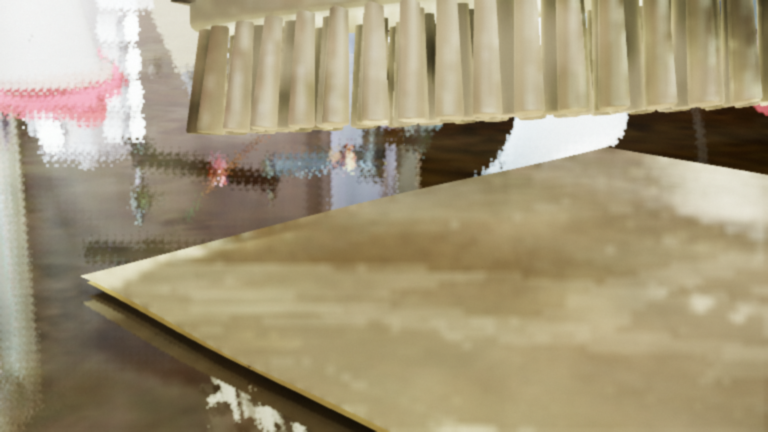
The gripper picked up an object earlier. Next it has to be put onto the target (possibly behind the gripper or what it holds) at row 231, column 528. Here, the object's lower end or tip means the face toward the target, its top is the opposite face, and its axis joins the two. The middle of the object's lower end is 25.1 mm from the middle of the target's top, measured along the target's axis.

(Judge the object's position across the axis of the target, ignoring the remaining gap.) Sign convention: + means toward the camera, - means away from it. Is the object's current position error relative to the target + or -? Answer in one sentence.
The error is +.

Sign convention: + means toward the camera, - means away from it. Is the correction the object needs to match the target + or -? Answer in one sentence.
The correction is -.

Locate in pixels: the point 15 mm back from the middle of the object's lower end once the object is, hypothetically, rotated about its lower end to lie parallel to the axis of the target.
x=473, y=33

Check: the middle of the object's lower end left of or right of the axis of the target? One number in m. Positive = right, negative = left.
-0.0113

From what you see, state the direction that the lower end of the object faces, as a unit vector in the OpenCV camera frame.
[0.05, 1.00, 0.06]

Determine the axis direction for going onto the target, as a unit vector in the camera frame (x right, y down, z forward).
[-0.01, 0.96, 0.28]

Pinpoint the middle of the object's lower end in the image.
x=470, y=121

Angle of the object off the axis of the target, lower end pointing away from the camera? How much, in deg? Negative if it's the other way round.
-12

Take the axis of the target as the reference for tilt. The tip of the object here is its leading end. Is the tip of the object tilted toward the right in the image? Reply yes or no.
yes
